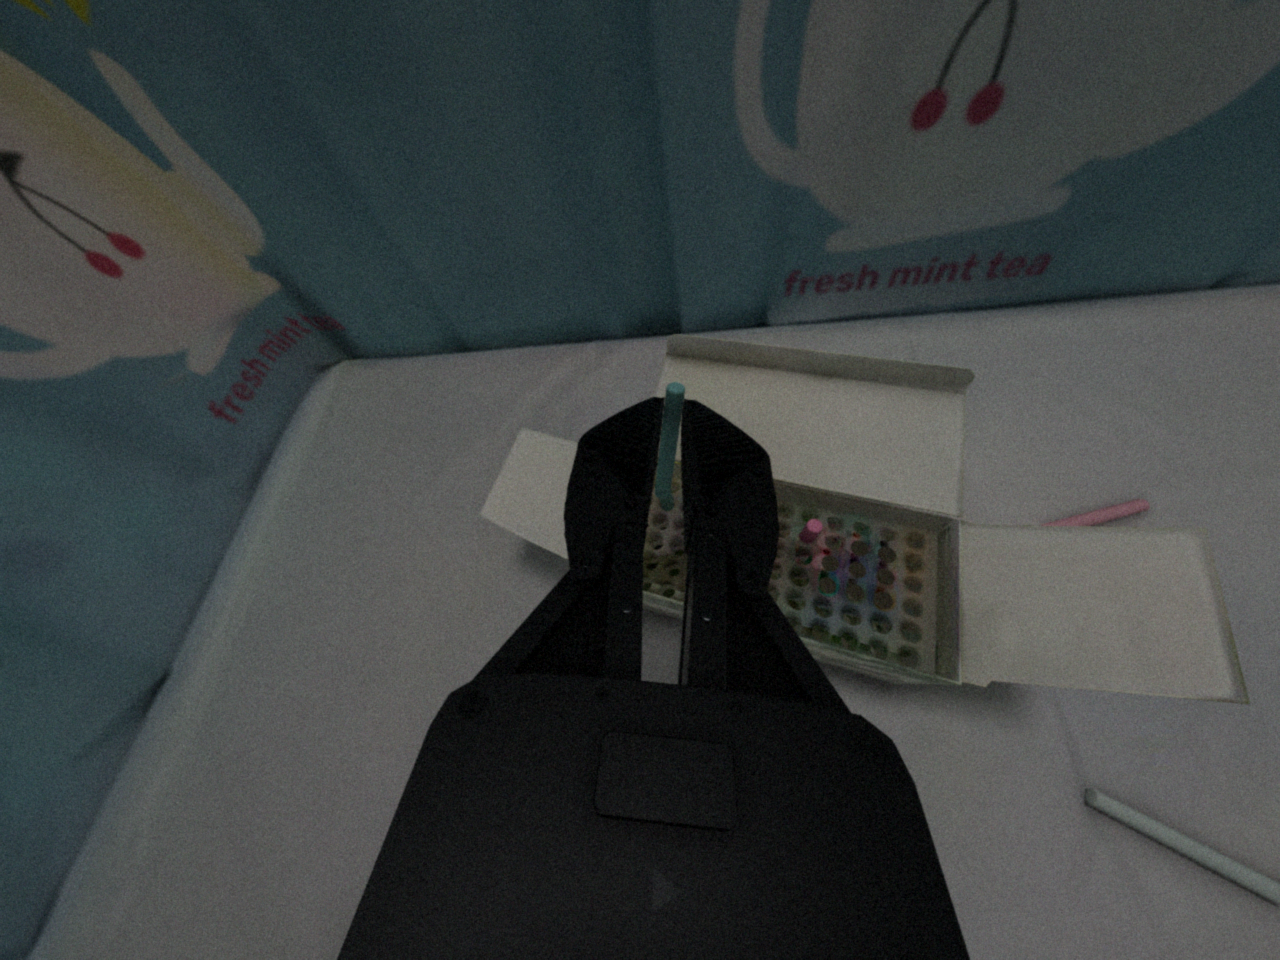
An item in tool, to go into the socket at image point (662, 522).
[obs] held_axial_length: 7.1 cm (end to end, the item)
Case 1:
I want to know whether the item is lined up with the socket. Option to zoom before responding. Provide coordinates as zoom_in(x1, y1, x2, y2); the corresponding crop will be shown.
zoom_in(600, 460, 710, 570)
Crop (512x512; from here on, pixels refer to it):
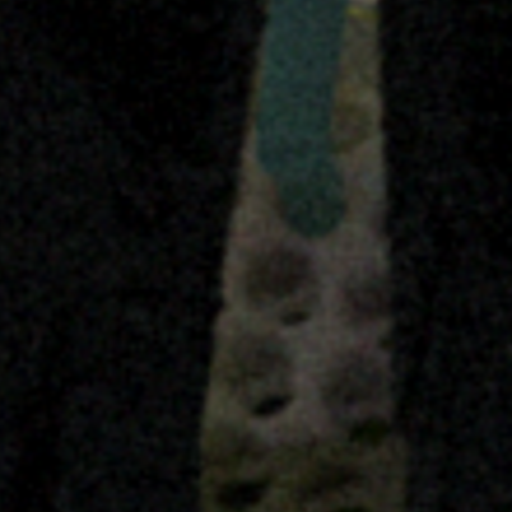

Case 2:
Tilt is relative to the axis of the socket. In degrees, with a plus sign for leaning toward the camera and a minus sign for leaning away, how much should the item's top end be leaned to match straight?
+13°

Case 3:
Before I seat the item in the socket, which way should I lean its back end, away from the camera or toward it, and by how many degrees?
Toward the camera, by 13 degrees.

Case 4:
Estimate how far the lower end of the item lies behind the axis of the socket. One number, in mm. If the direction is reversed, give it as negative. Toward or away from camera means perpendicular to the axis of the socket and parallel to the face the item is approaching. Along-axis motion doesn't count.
6.4

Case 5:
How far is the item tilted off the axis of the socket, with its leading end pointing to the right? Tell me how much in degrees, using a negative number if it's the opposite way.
-14

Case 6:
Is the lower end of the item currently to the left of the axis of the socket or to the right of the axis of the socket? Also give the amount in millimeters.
4.6 mm right

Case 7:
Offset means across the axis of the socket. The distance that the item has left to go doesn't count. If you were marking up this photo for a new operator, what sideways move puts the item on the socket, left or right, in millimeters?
Left, 4.6 mm

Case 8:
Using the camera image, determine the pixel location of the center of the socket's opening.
(288, 293)

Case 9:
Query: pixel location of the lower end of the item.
(289, 153)

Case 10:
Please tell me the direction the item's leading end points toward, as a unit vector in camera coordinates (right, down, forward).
[-0.04, 0.66, 0.75]

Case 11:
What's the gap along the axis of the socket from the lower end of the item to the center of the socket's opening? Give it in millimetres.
27.6 mm

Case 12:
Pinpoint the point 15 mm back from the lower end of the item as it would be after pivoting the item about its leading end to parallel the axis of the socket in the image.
(276, 99)

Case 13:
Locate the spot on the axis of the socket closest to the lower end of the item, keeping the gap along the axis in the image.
(265, 212)

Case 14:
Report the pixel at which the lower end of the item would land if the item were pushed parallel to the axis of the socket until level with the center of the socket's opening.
(311, 239)
